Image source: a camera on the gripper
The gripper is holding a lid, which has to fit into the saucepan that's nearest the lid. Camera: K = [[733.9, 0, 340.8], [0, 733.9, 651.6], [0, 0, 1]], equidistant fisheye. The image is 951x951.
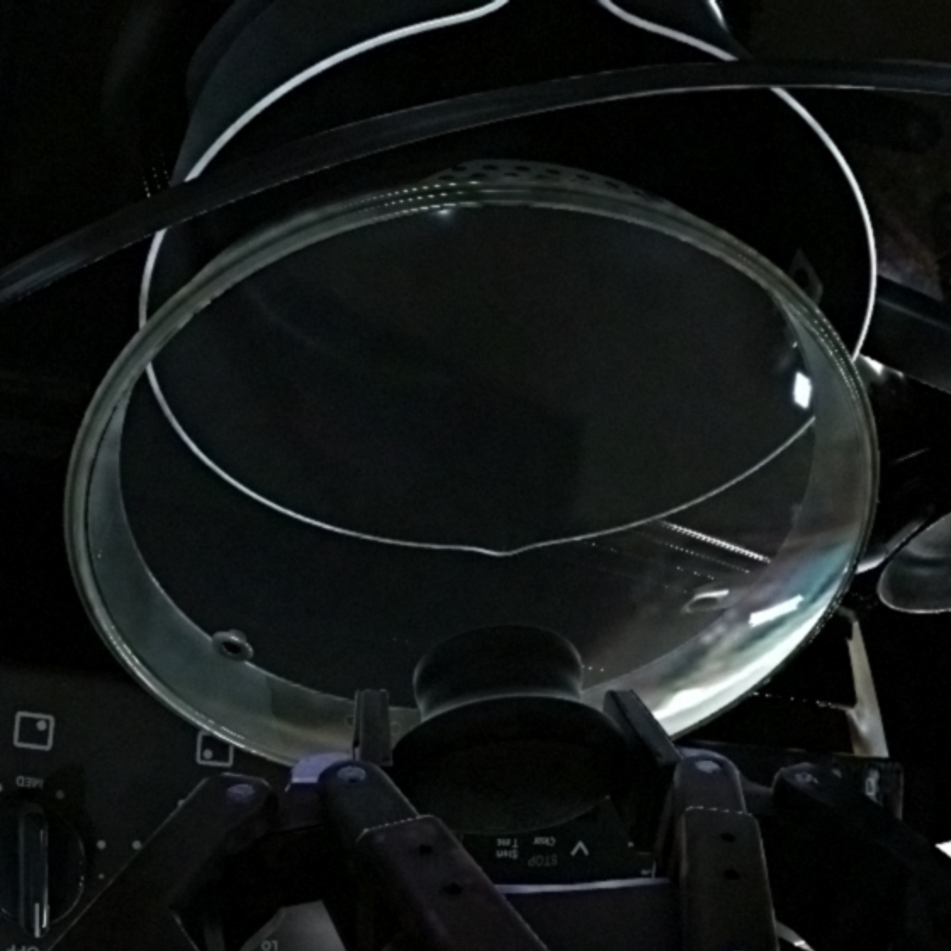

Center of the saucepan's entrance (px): (525, 365)
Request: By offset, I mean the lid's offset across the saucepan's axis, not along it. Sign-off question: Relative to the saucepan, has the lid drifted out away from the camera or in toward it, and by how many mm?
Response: Out away from the camera, 19.6 mm
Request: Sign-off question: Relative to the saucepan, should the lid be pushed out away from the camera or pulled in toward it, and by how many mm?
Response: In toward the camera, 19.6 mm
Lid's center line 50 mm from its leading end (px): (496, 672)
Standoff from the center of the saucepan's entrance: 35.6 mm
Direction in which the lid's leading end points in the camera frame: [0.03, -0.81, 0.59]
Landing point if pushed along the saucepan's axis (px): (463, 420)
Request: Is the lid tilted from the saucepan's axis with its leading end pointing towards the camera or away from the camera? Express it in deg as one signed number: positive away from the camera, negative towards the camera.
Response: 14.8
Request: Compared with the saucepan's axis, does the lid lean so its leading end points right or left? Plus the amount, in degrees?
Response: Left, 1.4 deg
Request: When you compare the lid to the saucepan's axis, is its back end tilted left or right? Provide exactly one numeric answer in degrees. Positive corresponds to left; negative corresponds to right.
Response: -1.4
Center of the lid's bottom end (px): (477, 521)
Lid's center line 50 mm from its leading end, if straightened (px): (497, 696)
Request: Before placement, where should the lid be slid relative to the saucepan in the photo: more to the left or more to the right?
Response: It should be slid more to the right.
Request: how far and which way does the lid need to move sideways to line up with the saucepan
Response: 20.5 mm right
